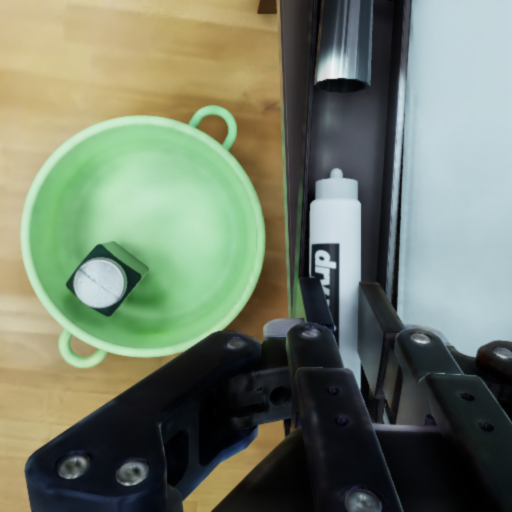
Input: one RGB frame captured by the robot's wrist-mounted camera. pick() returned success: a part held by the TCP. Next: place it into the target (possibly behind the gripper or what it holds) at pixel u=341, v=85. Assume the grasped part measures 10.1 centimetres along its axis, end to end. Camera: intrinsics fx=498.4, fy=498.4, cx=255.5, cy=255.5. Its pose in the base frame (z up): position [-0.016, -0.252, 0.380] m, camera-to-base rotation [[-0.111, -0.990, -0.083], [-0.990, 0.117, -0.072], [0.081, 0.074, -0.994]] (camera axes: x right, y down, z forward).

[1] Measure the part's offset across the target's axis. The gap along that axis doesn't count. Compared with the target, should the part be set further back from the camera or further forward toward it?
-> Further forward

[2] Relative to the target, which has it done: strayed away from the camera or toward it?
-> away

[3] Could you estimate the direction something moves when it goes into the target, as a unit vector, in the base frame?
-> [0.99, -0.16, 0.00]

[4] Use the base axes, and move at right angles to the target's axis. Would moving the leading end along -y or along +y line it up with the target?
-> +y

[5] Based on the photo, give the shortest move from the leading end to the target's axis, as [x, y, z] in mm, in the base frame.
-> [0.1, 0.7, 3.0]

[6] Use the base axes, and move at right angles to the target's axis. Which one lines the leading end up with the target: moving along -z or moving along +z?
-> +z

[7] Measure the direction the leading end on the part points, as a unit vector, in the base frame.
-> [0.98, -0.14, -0.12]

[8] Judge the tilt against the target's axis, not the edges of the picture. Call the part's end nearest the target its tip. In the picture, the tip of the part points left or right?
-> left

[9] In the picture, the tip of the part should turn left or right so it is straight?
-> right

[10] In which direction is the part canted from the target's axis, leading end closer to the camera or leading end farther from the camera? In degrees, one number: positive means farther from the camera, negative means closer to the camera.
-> 7

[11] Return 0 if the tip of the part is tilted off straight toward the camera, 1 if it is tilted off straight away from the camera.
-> 1

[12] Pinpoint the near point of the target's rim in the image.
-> (342, 79)

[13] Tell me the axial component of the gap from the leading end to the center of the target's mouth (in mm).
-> 27.4 mm

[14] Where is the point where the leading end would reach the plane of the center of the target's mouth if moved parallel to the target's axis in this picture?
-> (341, 88)
